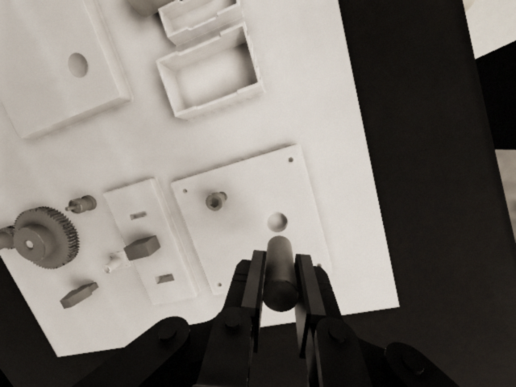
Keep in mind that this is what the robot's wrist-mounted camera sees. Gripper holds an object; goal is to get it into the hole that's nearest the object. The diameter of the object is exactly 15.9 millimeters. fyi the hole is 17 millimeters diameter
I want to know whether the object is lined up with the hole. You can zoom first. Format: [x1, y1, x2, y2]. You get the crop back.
[170, 150, 330, 310]
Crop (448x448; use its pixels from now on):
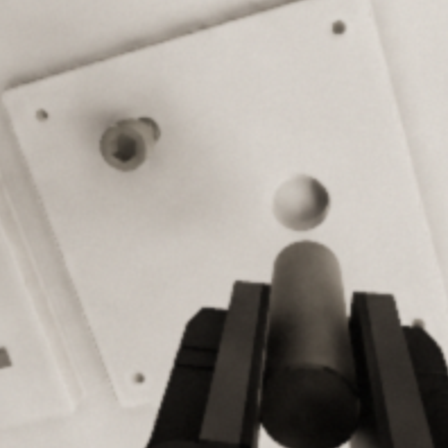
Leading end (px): [306, 271]
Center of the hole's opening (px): [299, 203]
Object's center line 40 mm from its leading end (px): [308, 375]
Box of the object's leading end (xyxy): [273, 239, 340, 302]
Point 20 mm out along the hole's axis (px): [296, 230]
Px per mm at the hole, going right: 3.5
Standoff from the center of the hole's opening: 33.3 mm
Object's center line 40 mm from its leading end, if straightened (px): [299, 380]
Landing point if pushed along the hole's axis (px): [310, 218]

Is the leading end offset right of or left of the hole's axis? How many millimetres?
Right, 3.4 mm

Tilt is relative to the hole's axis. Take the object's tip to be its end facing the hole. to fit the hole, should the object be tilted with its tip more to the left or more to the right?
right

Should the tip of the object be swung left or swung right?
It should be swung right.

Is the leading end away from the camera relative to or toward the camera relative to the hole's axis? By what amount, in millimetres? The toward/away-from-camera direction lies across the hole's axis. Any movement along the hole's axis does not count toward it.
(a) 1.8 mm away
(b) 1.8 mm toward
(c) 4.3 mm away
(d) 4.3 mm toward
c

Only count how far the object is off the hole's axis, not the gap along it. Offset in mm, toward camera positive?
-4.3 mm
